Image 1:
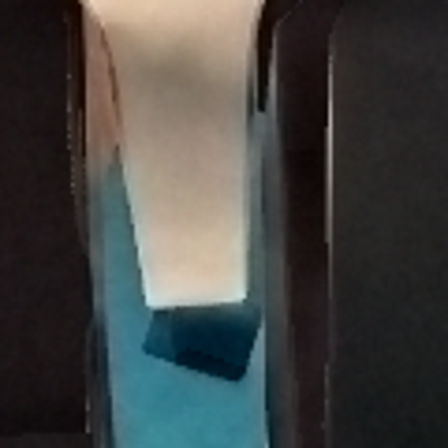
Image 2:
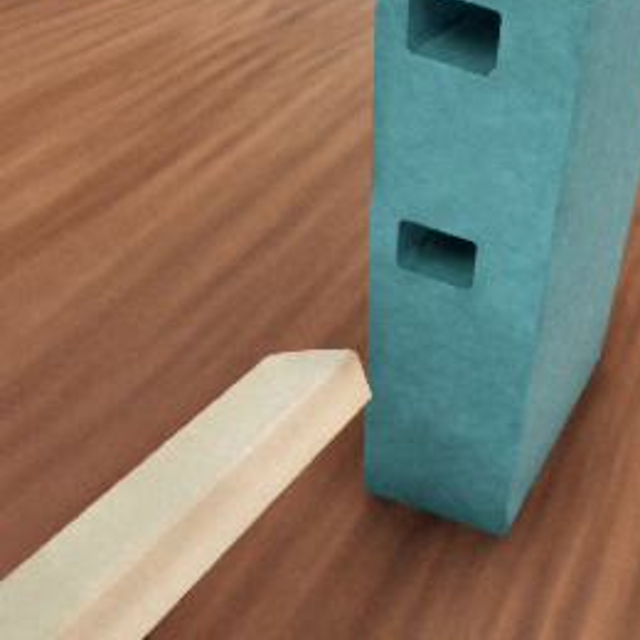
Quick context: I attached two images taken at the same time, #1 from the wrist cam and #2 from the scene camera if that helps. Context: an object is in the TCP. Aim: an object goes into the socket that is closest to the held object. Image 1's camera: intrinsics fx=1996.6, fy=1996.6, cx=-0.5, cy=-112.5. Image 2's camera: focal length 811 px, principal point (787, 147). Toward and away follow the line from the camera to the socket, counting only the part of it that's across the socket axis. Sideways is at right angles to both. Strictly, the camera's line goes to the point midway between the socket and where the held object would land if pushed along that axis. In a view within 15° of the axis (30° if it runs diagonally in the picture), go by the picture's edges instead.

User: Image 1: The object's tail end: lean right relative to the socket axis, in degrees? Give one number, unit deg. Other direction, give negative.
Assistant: 1
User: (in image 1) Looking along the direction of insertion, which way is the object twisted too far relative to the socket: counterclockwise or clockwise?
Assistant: counterclockwise
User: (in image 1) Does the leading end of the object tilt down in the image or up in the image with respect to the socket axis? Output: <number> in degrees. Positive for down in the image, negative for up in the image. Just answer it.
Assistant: -4
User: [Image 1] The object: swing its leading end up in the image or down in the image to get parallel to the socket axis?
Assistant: Down
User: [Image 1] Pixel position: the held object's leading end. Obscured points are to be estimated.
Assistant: (193, 270)
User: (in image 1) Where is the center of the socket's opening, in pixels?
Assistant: (203, 330)
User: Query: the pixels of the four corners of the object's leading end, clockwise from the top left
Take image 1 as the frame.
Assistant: (143, 237), (239, 232), (244, 305), (146, 309)
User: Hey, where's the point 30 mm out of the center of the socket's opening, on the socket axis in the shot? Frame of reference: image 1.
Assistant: (188, 223)
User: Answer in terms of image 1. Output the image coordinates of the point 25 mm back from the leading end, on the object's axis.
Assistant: (183, 189)
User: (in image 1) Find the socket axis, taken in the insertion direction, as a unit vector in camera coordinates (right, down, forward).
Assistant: [0.13, 0.45, 0.88]
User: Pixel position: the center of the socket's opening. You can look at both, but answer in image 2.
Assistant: (436, 255)
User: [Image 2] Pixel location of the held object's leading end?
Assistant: (328, 371)
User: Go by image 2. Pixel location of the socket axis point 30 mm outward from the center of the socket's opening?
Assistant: (221, 483)
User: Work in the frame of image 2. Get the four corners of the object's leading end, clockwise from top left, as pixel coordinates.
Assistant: (282, 342), (357, 347), (374, 398), (301, 393)
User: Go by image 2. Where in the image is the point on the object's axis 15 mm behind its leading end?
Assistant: (186, 505)
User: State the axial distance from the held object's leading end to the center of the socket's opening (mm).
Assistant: 17.8
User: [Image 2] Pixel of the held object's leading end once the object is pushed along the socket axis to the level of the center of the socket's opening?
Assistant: (436, 255)
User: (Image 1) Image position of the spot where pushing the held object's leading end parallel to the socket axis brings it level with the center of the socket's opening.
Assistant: (202, 330)
